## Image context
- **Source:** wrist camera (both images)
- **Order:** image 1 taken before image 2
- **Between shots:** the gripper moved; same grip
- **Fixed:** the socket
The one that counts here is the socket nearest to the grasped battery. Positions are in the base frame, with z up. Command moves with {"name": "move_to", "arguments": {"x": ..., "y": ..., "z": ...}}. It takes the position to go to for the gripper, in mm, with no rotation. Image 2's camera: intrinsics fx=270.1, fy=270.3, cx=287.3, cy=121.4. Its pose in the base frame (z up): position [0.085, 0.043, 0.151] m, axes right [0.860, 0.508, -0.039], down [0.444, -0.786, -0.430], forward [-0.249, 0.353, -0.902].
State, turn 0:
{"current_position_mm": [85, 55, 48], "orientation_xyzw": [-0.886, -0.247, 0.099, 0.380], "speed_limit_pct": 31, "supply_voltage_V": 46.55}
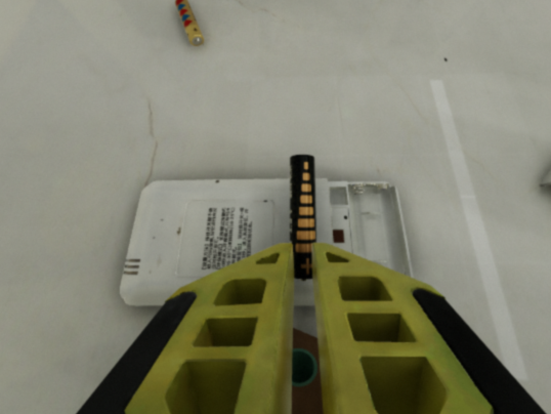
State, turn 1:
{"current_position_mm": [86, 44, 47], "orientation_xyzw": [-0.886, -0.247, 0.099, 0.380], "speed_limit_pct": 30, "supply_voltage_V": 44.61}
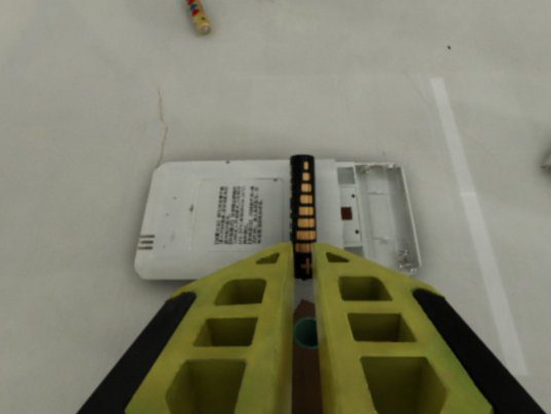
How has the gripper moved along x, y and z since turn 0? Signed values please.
[1, -11, -1]
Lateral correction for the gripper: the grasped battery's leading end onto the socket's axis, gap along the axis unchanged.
{"name": "move_to", "arguments": {"x": 88, "y": 45, "z": 47}}
